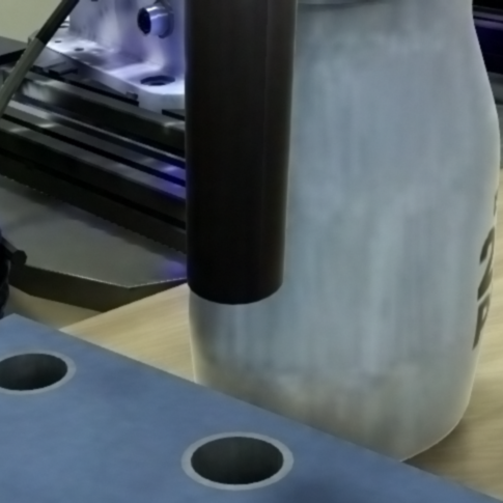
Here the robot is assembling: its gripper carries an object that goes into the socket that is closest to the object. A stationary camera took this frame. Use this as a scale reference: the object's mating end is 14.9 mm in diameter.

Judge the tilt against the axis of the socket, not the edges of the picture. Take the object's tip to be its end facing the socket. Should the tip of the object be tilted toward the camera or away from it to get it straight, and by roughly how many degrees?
Toward the camera, 7°
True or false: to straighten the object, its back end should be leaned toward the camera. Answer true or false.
false
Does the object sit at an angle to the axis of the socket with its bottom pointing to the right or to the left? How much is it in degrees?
1° left
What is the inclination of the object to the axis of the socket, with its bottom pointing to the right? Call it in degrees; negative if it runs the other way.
-1
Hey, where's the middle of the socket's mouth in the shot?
(236, 460)
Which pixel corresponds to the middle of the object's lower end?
(235, 281)
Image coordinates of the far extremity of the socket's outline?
(236, 436)
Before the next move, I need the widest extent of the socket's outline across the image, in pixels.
93
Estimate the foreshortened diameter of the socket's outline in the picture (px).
48
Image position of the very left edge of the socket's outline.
(190, 460)
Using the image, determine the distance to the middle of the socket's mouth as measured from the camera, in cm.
21.9 cm
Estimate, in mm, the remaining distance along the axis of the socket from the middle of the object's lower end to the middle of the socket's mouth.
32 mm
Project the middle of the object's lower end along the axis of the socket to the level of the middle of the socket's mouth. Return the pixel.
(235, 460)
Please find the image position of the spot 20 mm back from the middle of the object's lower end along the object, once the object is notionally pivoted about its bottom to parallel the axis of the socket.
(234, 153)
